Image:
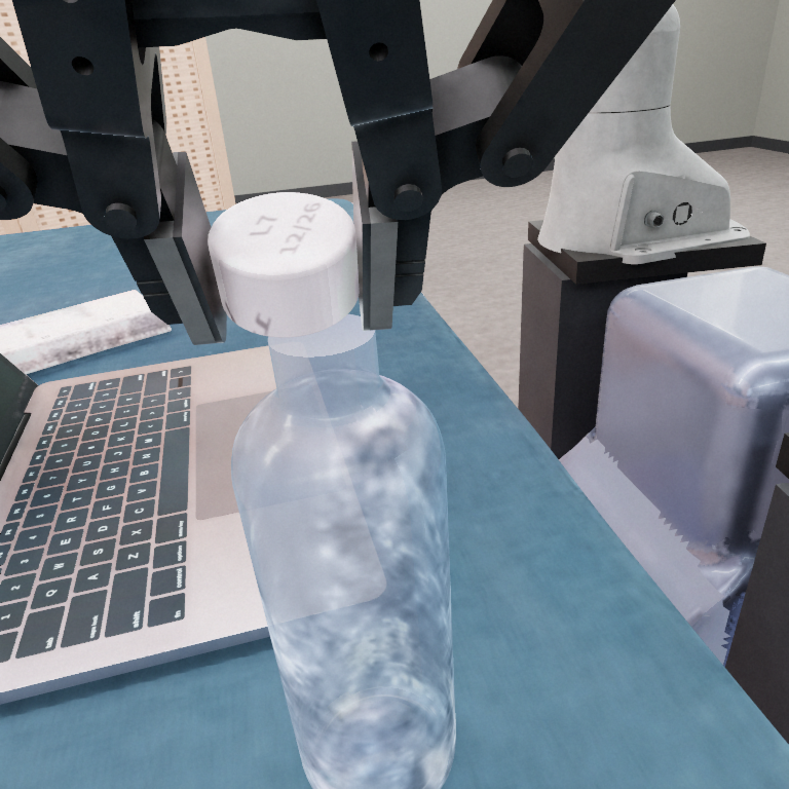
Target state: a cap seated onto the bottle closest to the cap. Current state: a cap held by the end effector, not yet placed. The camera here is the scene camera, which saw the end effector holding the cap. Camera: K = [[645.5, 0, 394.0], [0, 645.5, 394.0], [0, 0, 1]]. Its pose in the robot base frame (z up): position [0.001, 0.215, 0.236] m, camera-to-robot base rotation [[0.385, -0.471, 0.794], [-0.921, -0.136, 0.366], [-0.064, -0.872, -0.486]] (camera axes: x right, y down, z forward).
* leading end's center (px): (291, 291)
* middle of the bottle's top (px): (321, 333)
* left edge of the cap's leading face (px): (221, 299)
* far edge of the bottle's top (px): (318, 313)
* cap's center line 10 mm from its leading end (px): (286, 256)
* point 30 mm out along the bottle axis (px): (305, 208)
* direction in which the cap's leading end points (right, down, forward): [-0.01, 0.67, 0.74]
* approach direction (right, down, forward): [0.06, 0.87, 0.49]
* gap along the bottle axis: 10.9 mm
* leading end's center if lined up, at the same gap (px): (316, 290)
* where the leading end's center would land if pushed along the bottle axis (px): (297, 334)
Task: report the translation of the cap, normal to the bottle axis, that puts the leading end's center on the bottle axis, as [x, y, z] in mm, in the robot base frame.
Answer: [1.8, -5.8, 0.0]
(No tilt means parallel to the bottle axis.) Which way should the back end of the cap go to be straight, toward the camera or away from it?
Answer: Away from the camera, by 19°.
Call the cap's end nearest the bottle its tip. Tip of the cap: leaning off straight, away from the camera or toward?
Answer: Away
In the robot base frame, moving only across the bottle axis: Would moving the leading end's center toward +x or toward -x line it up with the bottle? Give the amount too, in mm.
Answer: 1.8 mm +x
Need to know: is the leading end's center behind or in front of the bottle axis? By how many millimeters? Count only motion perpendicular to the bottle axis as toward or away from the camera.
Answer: 1.5 mm behind
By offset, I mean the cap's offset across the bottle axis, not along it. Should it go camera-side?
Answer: Yes.
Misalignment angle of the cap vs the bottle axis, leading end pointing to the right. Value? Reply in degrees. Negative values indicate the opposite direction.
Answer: -1
